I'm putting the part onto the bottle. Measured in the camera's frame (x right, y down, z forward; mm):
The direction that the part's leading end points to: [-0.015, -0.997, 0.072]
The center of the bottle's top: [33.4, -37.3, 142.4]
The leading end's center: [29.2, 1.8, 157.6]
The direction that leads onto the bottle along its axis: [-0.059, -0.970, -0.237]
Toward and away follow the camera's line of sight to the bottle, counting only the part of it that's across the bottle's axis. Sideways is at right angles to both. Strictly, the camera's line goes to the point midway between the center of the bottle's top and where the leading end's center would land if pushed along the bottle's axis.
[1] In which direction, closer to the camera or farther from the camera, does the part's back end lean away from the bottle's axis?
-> Closer
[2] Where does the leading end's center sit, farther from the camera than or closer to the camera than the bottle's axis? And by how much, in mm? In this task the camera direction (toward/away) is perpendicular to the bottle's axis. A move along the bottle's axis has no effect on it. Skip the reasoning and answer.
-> Farther, 4.1 mm
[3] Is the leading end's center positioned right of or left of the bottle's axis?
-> Left
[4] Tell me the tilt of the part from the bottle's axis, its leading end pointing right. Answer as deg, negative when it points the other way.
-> -1
